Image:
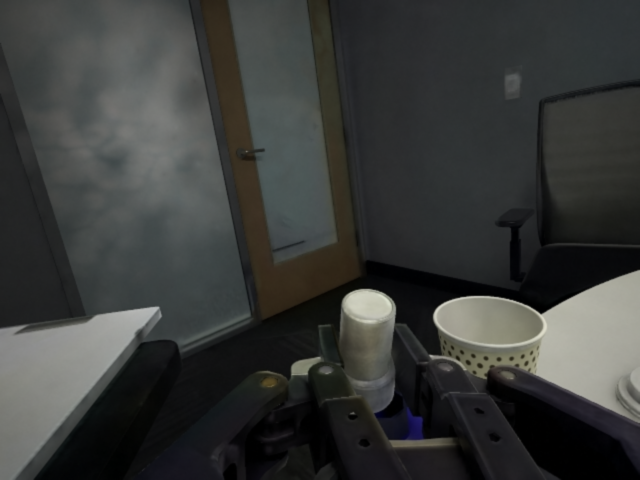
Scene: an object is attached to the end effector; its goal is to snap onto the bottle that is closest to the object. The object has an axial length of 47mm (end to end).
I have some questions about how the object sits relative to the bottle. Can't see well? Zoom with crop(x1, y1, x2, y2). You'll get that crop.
crop(260, 260, 460, 460)
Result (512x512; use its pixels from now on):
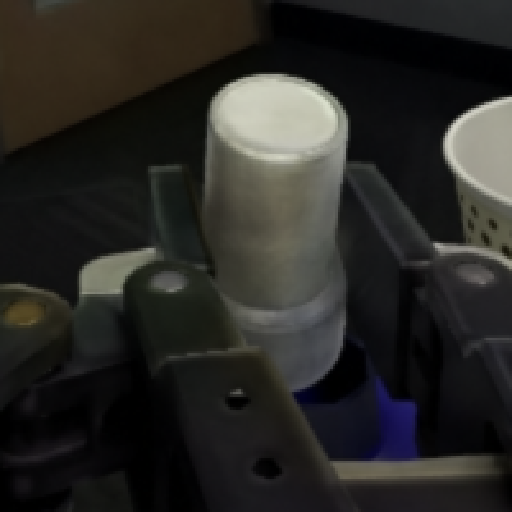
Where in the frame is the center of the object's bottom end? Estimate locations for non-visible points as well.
(259, 324)
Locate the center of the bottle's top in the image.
(311, 365)
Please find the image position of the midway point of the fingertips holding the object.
(258, 214)
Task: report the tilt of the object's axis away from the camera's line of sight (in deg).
41
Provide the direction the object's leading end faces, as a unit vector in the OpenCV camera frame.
[-0.01, 0.88, 0.47]
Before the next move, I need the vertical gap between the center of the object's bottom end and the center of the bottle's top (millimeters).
7.3
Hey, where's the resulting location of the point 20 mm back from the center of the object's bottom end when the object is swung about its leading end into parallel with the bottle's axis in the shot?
(247, 223)
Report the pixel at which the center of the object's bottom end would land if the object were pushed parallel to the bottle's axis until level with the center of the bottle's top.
(264, 360)
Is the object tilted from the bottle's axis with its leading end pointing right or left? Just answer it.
Left
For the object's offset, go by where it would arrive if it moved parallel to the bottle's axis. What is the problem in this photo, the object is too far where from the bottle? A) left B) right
A
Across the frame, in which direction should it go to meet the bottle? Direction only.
right
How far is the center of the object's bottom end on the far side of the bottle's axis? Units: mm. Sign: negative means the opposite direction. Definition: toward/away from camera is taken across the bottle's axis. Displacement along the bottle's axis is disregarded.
2.4
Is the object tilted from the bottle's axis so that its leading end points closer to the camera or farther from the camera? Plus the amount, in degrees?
14° farther
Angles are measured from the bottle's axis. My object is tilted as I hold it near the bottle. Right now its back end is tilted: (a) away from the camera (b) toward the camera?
b
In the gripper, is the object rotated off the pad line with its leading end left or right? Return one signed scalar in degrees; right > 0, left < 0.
1
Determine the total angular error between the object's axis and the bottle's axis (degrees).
17
